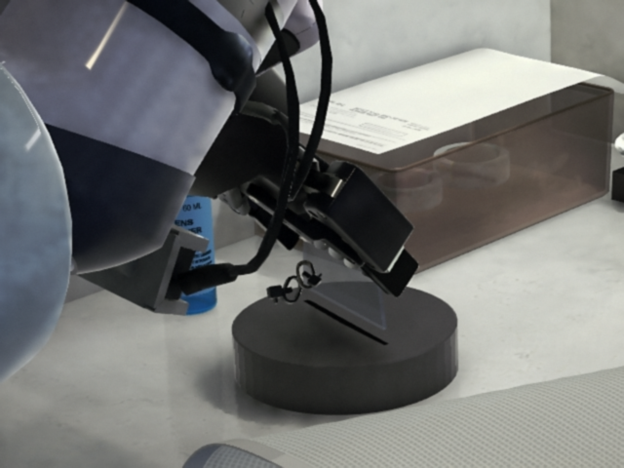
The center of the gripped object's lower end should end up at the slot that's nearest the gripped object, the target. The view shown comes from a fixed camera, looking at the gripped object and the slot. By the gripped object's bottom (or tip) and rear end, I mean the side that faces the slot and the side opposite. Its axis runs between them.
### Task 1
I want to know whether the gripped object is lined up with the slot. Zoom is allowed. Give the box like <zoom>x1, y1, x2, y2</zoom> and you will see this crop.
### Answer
<zoom>260, 230, 420, 390</zoom>
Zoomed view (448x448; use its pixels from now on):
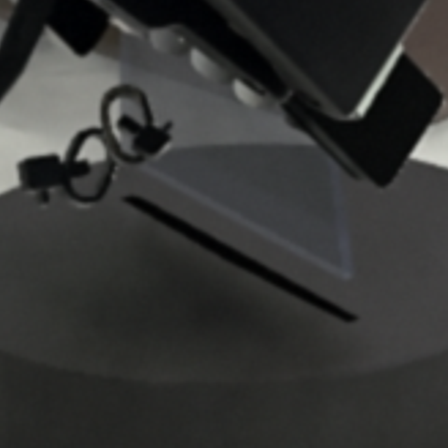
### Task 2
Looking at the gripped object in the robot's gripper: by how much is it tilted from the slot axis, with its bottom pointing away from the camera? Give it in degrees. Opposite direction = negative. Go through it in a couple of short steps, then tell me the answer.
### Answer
Bottom at [233, 217]
30 mm back along its center line: [218, 69]
If it were straight, that would be at [227, 66]
The difference has a component of 2.7 px toward the camera
At about 1.93 px/mm, that's 2.7 / 1.93 = 1.4 mm
Its rear end leans asin(1.4 / 30) = 3° that way, so its bottom points away from the camera
Answer: 3
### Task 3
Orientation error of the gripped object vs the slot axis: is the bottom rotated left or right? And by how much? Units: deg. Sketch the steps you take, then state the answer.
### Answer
Bottom at [233, 217]
30 mm back along its center line: [218, 69]
If it were straight, that would be at [227, 66]
The difference has a component of 8.7 px left
At about 5.45 px/mm, that's 8.7 / 5.45 = 1.6 mm
Its rear end leans asin(1.6 / 30) = 3° that way, so its bottom points right
Answer: 3° right
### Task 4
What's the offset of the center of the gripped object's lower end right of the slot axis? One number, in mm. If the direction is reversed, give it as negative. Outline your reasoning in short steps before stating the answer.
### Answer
Bottom at [233, 217], slot at [235, 257]
Gap along the axis ≈ 7.9 mm
Pushed straight in, it lands at [235, 256]
Its miss has a component of 0.2 px left
Scale that way ≈ 5.38 px/mm
Offset = 0.2 / 5.38 = 0.0 mm
Answer: 0.0
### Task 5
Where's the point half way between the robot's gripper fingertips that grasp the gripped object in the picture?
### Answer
[273, 97]
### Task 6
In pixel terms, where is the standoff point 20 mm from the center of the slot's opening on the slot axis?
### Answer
[231, 157]
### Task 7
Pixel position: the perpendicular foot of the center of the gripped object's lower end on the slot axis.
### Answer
[233, 218]
